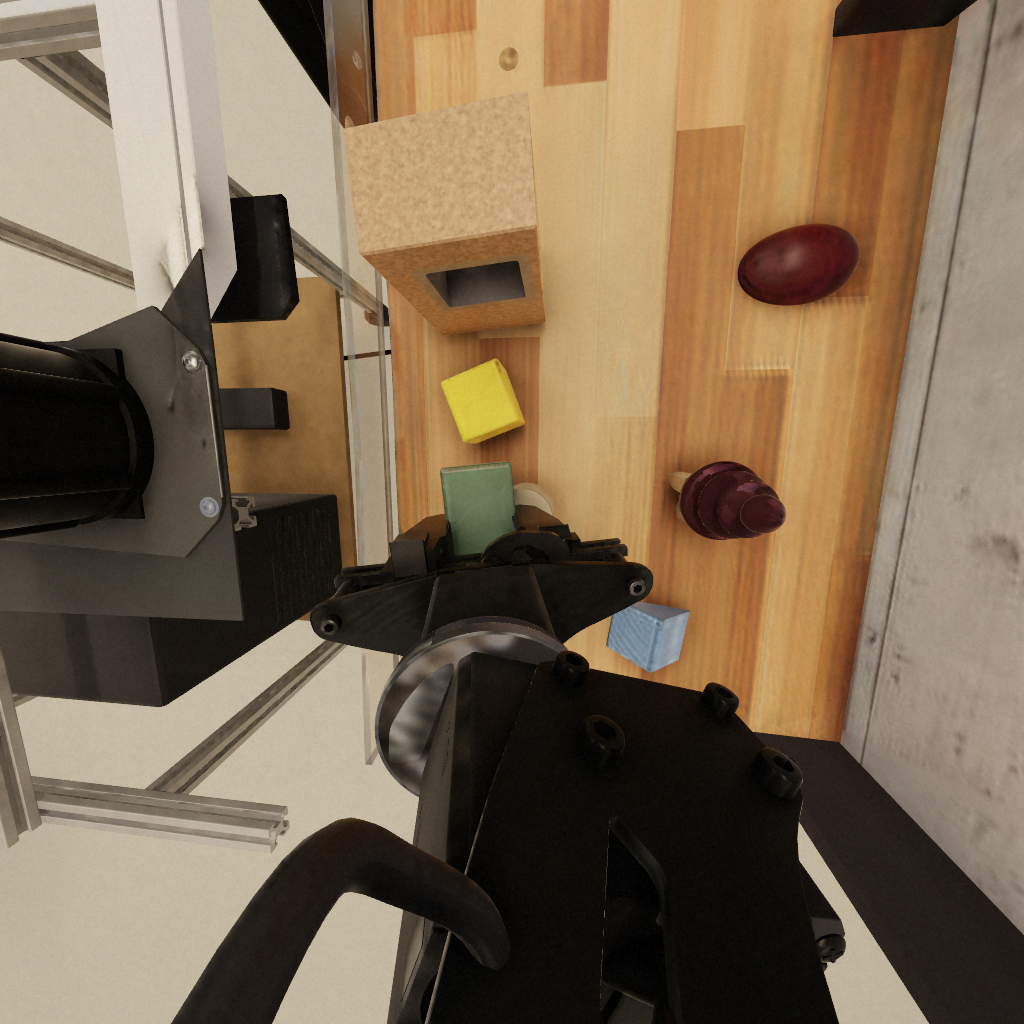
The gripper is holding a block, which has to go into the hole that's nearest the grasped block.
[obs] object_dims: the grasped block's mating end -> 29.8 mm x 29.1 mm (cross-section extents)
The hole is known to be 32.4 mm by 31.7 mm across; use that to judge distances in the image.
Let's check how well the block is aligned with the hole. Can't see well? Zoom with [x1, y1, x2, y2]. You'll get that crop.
[210, 160, 670, 620]
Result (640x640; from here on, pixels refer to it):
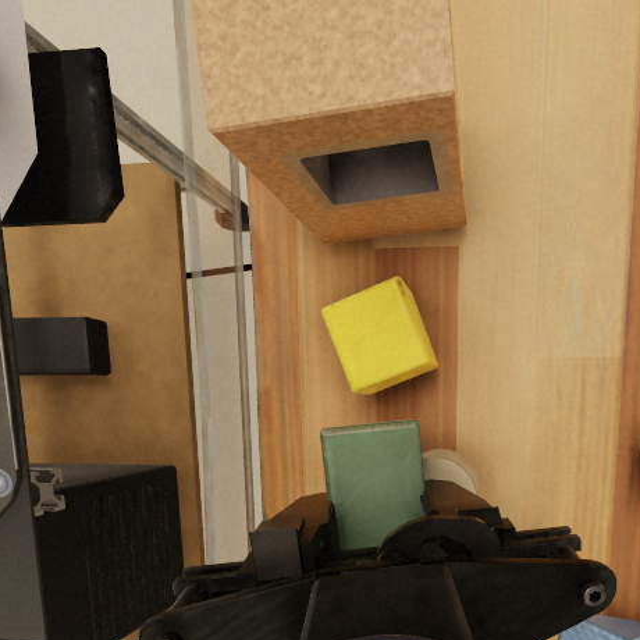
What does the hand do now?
Roll the block 9 degrees anticlockwise, as seen from its rear end. Move the block 7.9 mm to the right and 17.0 mm toward the viewer. Then guide it straight in.
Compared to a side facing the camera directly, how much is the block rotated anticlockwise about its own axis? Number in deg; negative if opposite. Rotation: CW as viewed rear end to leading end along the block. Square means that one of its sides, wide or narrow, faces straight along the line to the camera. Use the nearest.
3
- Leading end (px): [371, 423]
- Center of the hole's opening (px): [375, 176]
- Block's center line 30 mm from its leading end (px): [380, 514]
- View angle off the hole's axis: 68 degrees
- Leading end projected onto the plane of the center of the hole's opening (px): [349, 202]
